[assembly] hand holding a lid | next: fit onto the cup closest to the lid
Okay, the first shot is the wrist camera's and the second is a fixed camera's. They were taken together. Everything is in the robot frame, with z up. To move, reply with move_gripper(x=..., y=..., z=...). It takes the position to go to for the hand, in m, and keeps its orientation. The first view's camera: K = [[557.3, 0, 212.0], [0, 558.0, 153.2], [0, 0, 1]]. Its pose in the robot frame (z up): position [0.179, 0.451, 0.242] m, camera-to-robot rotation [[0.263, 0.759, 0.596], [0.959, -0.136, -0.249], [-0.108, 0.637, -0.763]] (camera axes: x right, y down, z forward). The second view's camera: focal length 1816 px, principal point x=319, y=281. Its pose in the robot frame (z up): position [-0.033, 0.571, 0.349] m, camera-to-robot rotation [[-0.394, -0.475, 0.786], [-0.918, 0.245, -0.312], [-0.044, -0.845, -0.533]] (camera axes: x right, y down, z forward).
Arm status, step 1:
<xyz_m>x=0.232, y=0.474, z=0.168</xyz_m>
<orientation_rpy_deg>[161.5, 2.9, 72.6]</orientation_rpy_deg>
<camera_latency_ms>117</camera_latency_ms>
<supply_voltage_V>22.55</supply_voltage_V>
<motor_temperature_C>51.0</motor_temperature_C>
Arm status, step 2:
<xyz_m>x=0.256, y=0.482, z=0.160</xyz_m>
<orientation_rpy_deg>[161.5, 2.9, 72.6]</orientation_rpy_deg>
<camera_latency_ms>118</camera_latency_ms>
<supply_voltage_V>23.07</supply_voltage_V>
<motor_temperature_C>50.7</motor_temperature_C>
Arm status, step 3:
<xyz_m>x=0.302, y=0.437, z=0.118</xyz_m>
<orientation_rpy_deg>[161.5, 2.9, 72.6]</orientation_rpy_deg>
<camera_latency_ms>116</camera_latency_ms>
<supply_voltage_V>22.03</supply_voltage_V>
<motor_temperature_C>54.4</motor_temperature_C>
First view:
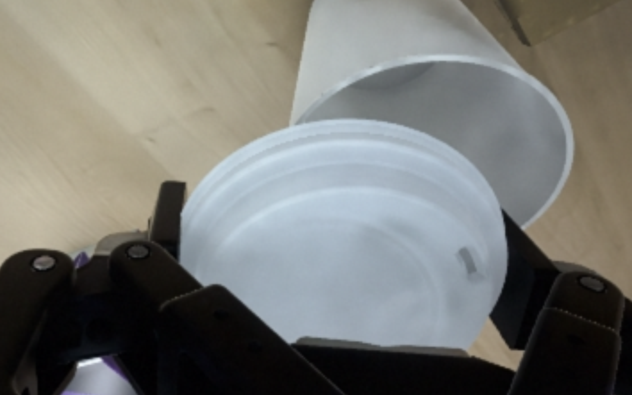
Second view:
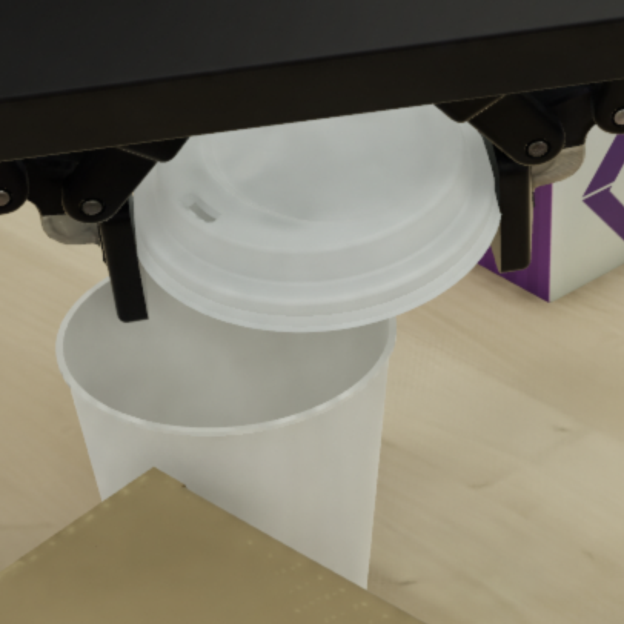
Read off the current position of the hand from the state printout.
x=0.302, y=0.437, z=0.118
